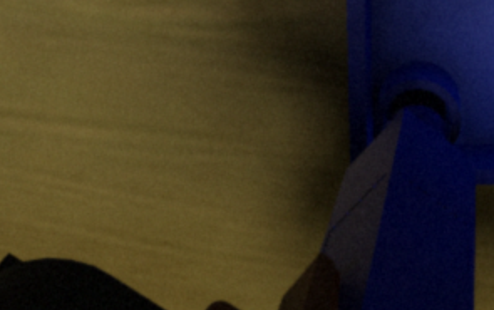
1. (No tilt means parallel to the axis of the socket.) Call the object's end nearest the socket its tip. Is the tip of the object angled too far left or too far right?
Too far right

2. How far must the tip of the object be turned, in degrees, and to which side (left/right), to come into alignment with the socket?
2 degrees, left

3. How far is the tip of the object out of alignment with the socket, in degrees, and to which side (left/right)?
2 degrees, right

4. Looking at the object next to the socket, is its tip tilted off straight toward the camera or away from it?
Its tip is tilted off toward the camera.

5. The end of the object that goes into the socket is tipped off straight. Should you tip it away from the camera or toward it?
away

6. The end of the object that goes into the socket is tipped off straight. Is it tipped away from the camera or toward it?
toward
